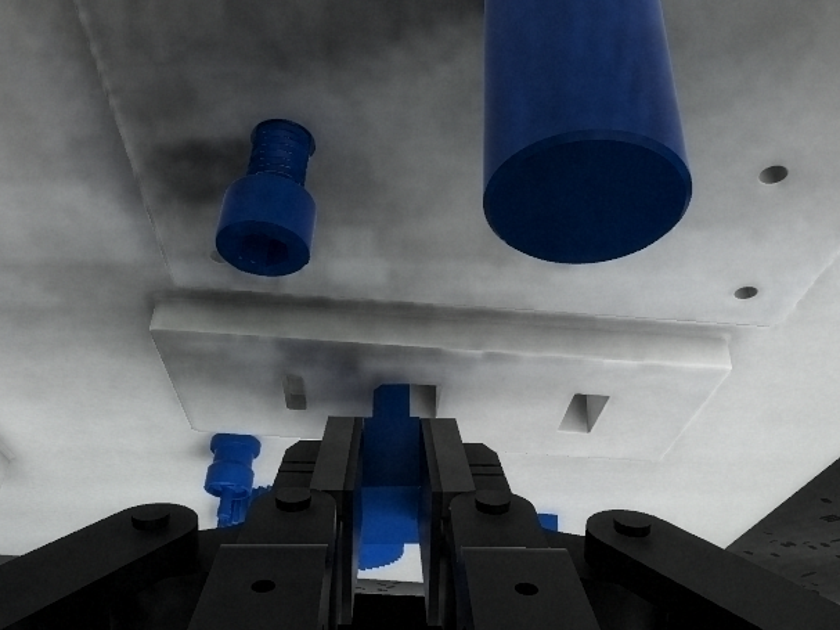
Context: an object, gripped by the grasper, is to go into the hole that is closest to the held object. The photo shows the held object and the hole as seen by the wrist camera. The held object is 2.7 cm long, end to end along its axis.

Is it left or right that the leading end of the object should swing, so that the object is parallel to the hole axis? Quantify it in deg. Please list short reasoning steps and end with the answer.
Leading end at [391, 408]
20 mm back along its center line: [391, 487]
If it were straight, that would be at [385, 497]
The difference has a component of 5.4 px right
At about 4.92 px/mm, that's 5.4 / 4.92 = 1.1 mm
Its rear end leans asin(1.1 / 20) = 3° that way, so its leading end points left
=> Right, 3°

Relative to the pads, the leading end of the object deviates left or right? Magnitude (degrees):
0°

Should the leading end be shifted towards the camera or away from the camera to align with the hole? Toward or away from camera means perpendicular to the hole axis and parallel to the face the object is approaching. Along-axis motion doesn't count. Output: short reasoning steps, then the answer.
Leading end at [391, 408], hole at [416, 404]
Gap along the axis ≈ 3.0 mm
Pushed straight in, it lands at [392, 396]
Its miss has a component of 6.2 px towards the camera
Scale that way ≈ 2.0 px/mm
Offset = 6.2 / 2.0 = 3.1 mm
=> Away

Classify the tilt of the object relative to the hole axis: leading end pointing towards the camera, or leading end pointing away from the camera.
Away
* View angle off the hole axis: 64°
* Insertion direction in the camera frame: [0.05, -0.84, 0.54]
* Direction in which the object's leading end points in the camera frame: [-0.01, -0.70, 0.71]
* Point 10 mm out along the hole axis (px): [413, 445]
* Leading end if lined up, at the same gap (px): [415, 416]
